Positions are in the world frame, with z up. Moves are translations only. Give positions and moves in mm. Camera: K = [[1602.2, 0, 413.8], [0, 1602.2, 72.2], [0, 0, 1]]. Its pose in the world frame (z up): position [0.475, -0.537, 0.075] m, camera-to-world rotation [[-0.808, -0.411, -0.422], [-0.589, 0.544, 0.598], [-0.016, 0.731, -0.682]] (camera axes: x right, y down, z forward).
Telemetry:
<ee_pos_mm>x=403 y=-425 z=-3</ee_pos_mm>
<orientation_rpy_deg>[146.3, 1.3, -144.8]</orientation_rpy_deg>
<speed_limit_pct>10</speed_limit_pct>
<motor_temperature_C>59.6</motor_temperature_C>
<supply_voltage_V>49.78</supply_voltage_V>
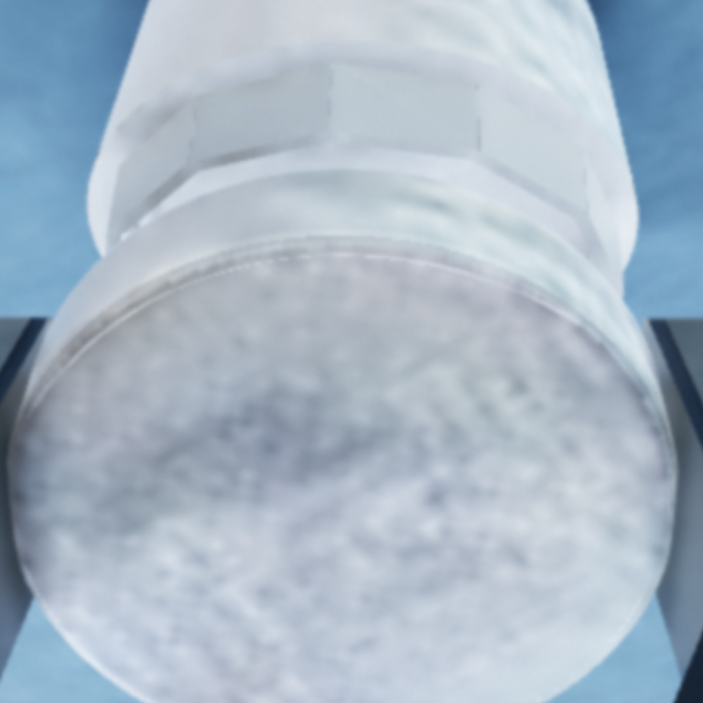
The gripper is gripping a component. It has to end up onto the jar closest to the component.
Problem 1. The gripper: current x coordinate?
403 mm
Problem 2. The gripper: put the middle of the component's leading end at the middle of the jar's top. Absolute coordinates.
x=402 y=-425 z=-17
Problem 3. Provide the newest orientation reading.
[146.3, 1.3, -144.8]
